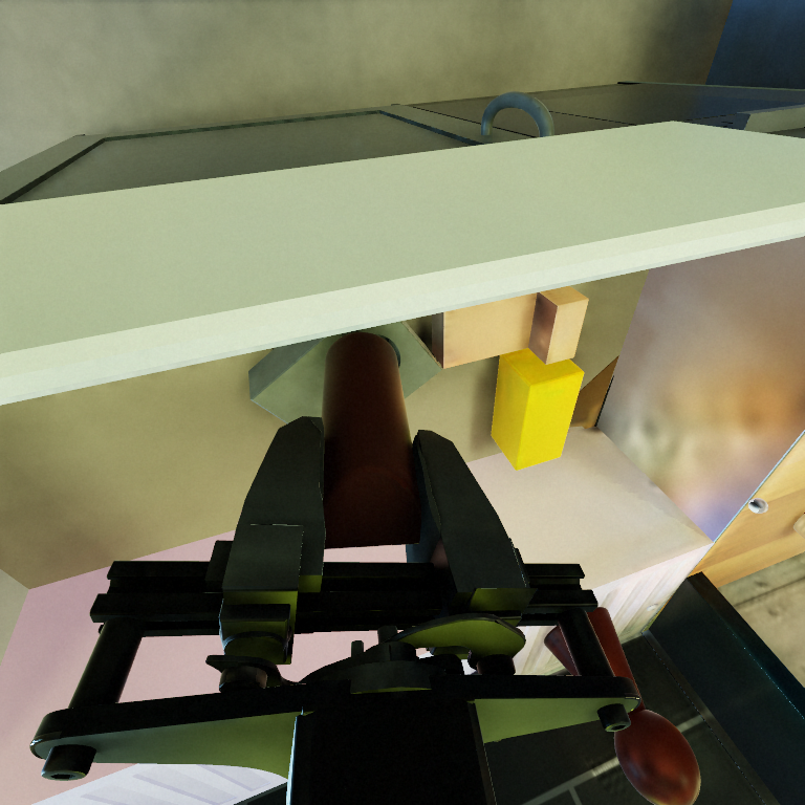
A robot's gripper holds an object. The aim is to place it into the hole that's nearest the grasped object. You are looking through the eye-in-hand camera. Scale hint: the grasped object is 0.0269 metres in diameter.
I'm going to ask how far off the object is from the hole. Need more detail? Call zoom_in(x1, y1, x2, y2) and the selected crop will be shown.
zoom_in(180, 240, 540, 600)
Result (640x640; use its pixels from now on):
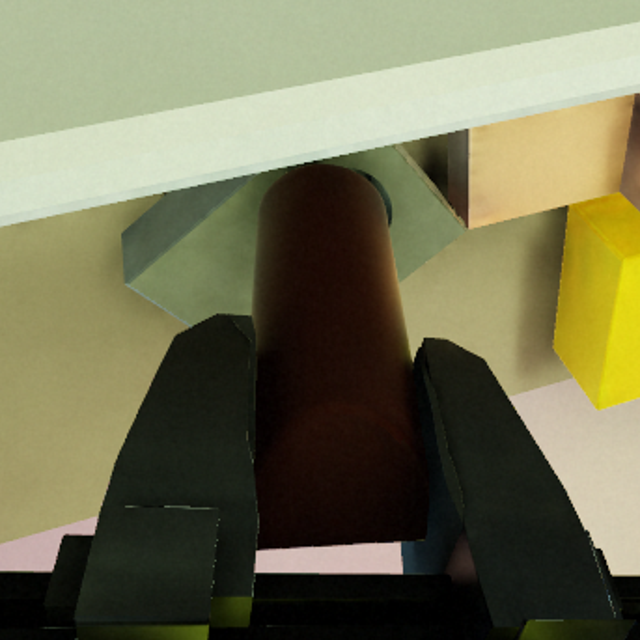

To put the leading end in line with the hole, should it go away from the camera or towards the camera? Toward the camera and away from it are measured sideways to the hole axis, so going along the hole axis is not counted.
Away

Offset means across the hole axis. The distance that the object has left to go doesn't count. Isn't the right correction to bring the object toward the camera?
No

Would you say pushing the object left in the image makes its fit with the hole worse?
Yes

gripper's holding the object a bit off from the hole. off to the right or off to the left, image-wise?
to the left

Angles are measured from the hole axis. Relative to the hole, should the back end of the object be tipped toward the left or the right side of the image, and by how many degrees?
Toward the right side, 11 degrees

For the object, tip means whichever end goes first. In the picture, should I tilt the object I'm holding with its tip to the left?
Yes

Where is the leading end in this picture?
(322, 218)

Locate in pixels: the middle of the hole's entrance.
(331, 223)

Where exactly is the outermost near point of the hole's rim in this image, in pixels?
(309, 173)

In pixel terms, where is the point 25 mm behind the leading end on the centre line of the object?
(326, 294)

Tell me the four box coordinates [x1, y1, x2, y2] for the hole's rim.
[268, 166, 392, 274]

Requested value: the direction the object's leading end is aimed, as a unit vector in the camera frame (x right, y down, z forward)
[-0.11, -0.64, 0.76]

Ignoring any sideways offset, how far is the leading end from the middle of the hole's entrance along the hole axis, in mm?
6.0 mm

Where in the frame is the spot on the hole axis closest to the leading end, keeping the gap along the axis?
(338, 238)

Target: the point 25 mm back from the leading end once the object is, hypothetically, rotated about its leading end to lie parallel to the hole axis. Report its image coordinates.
(354, 290)

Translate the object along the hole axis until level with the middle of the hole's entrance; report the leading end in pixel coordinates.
(315, 203)

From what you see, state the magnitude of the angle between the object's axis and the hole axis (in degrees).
12
